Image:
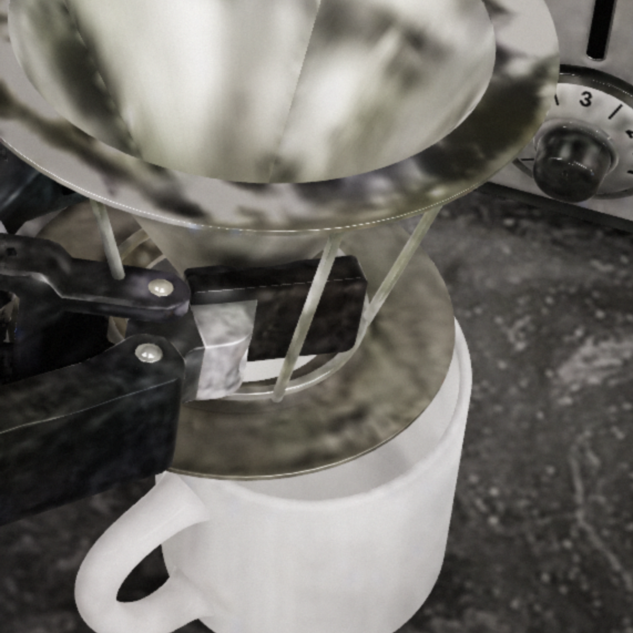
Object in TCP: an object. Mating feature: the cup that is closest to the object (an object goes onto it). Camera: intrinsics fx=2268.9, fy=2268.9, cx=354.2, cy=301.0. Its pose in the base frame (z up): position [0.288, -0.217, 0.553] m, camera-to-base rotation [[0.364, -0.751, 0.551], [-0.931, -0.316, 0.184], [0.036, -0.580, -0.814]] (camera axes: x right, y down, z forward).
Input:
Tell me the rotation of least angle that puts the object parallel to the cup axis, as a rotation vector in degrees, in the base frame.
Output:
[1, -11, 0]

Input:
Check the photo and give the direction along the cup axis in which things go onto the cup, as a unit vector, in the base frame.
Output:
[0.00, 0.00, -1.00]

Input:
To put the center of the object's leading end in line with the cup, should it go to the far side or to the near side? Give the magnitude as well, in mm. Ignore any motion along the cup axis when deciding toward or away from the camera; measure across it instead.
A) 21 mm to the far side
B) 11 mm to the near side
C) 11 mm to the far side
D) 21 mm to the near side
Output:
C

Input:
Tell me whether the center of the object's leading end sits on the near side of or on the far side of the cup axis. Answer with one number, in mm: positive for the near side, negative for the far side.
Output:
11

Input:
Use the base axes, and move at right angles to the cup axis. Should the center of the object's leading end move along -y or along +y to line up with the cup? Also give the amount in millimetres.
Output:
13 mm -y

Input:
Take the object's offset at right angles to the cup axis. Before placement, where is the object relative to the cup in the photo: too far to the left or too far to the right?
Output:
It's too far to the left.

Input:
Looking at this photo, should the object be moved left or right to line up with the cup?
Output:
It should be moved right.

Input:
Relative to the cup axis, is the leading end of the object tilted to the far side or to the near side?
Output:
near side
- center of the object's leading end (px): x=232, y=314
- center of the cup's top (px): x=309, y=367
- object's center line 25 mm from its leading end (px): x=239, y=231
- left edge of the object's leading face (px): x=6, y=301
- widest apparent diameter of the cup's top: 326 px
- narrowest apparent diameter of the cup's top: 270 px
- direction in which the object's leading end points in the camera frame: [-0.10, 0.72, 0.69]
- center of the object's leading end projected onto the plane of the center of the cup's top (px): x=233, y=403
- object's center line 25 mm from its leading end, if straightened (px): x=231, y=247
